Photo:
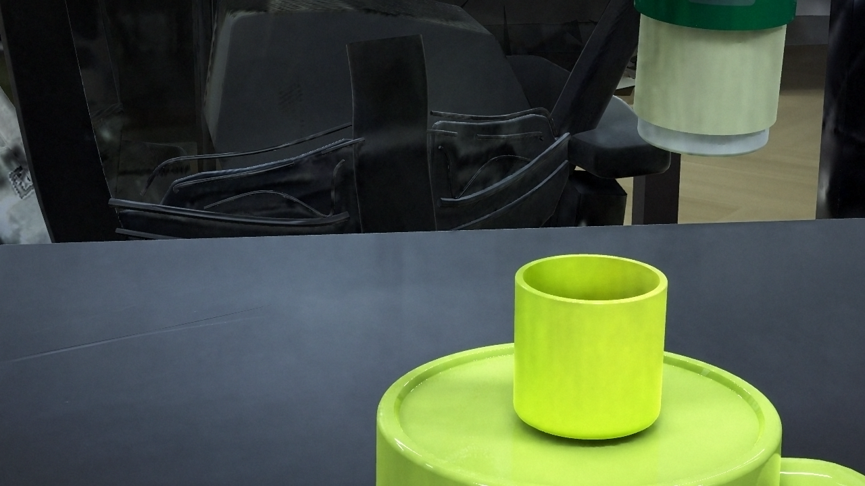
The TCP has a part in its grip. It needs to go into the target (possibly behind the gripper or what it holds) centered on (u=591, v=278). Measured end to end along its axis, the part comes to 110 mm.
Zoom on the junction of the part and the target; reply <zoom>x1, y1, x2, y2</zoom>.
<zoom>385, 0, 865, 480</zoom>
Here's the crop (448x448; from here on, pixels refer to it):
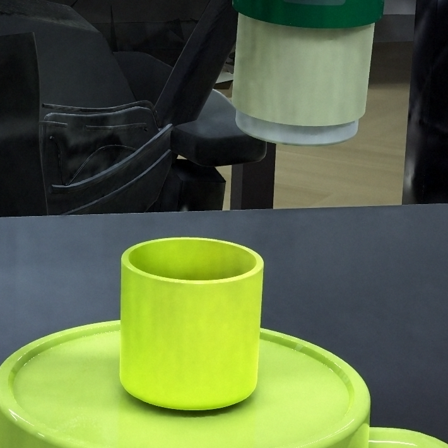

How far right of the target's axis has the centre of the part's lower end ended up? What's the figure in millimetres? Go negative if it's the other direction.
+20

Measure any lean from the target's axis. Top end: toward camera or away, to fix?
away

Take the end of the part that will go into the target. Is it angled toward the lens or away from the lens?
Away from the lens

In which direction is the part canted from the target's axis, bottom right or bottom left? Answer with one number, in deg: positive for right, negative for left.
-2.1

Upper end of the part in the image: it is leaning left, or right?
right

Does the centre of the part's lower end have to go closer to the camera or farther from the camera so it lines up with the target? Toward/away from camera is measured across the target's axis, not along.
farther

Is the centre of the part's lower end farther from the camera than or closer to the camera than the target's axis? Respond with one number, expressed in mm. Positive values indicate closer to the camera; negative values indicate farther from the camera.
+8

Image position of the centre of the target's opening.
(192, 259)

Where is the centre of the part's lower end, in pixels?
(295, 128)

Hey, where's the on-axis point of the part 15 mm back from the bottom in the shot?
(302, 57)

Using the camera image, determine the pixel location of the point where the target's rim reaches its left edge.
(127, 256)

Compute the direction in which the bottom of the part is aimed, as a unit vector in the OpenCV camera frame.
[-0.03, 0.93, 0.37]

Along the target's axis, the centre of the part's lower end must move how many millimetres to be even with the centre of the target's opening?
32 mm

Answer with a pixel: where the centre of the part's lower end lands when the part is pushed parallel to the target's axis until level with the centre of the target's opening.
(288, 276)

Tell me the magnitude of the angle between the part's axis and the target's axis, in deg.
4.6
